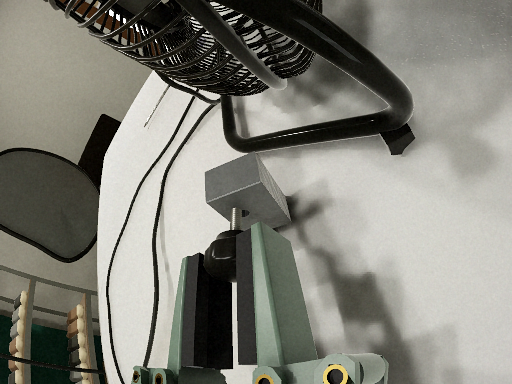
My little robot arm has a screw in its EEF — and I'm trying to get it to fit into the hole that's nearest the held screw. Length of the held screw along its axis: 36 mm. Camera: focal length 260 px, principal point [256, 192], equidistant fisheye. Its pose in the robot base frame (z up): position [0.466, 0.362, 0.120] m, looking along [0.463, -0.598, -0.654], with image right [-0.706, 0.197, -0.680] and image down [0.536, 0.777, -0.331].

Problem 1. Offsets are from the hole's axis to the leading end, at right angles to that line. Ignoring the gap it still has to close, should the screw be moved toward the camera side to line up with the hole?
No

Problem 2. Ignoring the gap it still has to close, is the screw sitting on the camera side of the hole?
Yes

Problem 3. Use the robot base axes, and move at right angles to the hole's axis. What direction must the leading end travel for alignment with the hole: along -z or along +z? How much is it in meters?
-z, 0.007 m

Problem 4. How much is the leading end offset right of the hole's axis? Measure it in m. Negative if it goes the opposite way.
-0.003

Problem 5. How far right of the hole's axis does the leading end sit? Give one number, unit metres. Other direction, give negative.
-0.003

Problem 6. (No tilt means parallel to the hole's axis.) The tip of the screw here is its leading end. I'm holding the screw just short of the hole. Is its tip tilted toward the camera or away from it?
Away from the camera.

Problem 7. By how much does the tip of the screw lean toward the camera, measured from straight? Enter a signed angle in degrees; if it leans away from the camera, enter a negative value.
-8.4°

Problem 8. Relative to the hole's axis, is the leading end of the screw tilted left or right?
Right

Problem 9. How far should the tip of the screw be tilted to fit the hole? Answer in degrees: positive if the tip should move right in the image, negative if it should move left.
-6.4°

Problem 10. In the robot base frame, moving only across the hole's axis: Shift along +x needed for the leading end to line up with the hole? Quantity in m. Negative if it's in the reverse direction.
0.002

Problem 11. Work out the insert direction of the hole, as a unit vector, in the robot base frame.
[-0.08, -1.00, 0.00]
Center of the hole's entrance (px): [242, 213]
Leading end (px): [236, 211]
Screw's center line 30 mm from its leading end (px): [234, 265]
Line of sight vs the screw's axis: 51.4°
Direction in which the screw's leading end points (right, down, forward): [-0.03, -0.73, 0.68]
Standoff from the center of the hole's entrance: 0.002 m
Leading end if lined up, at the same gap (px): [242, 216]
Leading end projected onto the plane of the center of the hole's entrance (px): [235, 208]
